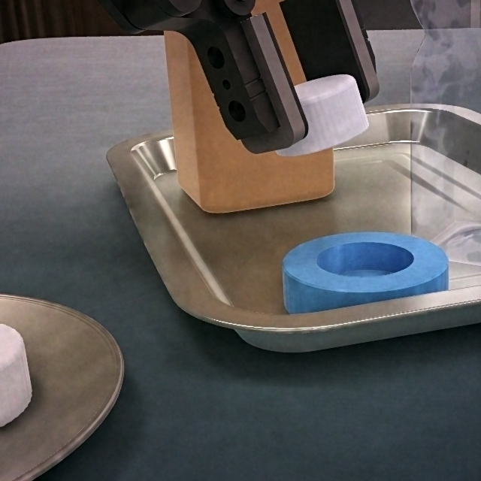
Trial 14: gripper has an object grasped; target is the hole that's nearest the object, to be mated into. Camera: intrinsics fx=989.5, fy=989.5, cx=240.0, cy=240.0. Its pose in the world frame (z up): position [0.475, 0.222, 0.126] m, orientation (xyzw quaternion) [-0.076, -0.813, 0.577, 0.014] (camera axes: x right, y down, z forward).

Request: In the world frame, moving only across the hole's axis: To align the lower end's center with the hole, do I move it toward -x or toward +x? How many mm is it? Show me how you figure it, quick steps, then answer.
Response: Move to the right ≈ 11.8 mm, along [-0.97, 0.23, 0.00]
Move away from the viewer ≈ -4.2 mm, along [-0.23, -0.97, 0.00]
x: 11.8 × -0.97 + -4.2 × -0.23 = -10.5 mm
Answer: 10.5 mm -x

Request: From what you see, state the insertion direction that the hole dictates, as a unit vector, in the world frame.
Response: [0.00, 0.00, -1.00]

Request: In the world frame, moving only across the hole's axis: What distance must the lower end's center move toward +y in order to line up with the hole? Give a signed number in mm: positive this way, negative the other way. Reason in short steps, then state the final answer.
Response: Move to the right ≈ 11.8 mm, along [-0.97, 0.23, 0.00]
Move away from the viewer ≈ -4.2 mm, along [-0.23, -0.97, 0.00]
y: 11.8 × 0.23 + -4.2 × -0.97 = 6.8 mm
Answer: 6.8

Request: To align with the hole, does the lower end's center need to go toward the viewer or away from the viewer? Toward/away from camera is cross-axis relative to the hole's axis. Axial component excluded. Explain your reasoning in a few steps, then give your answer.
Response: Lower end at (322, 138), hole at (364, 258)
Gap along the axis ≈ 37.7 mm
Pushed straight in, it lands at (326, 255)
Its miss has a component of 4.7 px away from the viewer
Scale that way ≈ 1.13 px/mm
Offset = 4.7 / 1.13 = 4.2 mm
Answer: Toward

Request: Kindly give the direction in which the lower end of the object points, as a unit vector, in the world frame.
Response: [-0.24, 0.06, -0.97]

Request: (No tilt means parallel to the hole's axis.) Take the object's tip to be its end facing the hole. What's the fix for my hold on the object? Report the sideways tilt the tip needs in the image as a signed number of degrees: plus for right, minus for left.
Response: -14°

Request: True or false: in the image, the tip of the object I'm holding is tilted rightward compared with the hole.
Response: True

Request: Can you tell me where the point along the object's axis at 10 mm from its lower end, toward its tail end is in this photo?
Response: (312, 107)

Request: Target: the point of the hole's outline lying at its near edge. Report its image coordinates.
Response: (365, 276)

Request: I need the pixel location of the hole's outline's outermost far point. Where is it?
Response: (363, 242)

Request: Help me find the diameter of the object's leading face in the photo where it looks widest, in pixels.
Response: 97

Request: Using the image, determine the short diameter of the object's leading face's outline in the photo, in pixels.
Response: 22

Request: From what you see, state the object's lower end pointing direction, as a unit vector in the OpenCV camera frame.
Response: [0.30, 0.91, 0.29]

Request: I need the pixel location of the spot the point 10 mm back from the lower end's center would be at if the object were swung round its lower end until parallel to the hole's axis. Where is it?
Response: (321, 106)
